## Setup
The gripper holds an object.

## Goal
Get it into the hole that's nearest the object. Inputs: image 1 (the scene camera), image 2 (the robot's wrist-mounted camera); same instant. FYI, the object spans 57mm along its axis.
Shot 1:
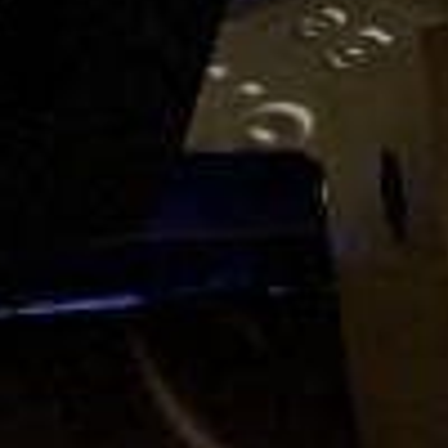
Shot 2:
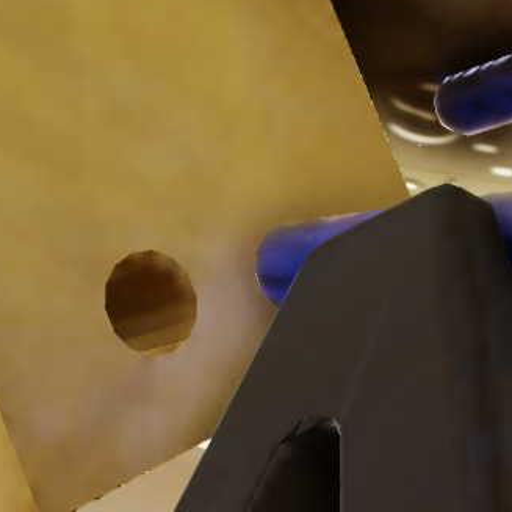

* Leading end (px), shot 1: (321, 191)
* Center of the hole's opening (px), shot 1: (393, 197)
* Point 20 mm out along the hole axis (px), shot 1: (142, 231)
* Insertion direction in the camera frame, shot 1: [0.96, -0.16, 0.21]
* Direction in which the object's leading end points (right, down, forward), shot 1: [0.94, -0.07, 0.33]
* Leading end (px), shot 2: (280, 267)
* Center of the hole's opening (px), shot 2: (151, 302)
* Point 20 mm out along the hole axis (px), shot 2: (298, 252)
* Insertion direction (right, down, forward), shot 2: [-0.53, 0.26, 0.81]
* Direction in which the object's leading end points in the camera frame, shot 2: [-0.48, 0.13, 0.87]
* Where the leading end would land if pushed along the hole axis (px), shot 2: (255, 275)
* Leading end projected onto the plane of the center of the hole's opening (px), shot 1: (365, 185)
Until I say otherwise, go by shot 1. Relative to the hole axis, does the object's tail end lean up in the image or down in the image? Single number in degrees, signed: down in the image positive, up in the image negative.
-6
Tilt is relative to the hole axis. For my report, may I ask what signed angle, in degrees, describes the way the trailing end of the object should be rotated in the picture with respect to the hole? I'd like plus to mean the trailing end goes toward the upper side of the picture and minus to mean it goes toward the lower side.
-6°
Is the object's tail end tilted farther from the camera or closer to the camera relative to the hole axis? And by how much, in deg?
Closer, 6°
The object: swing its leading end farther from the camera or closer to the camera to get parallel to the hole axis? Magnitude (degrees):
Closer, 6°
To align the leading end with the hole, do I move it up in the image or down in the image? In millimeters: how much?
Down, 1.3 mm
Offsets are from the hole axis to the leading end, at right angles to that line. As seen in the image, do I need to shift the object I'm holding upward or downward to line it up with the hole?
downward
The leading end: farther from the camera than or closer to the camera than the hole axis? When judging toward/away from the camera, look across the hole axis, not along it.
Farther
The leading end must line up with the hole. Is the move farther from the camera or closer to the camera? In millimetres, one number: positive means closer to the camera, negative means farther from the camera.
9.9
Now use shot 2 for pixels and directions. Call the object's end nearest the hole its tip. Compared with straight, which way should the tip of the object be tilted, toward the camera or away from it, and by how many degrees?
Toward the camera, 6°
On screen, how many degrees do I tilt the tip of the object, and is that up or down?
7°, down
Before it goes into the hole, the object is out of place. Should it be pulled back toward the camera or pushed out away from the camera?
Pulled back
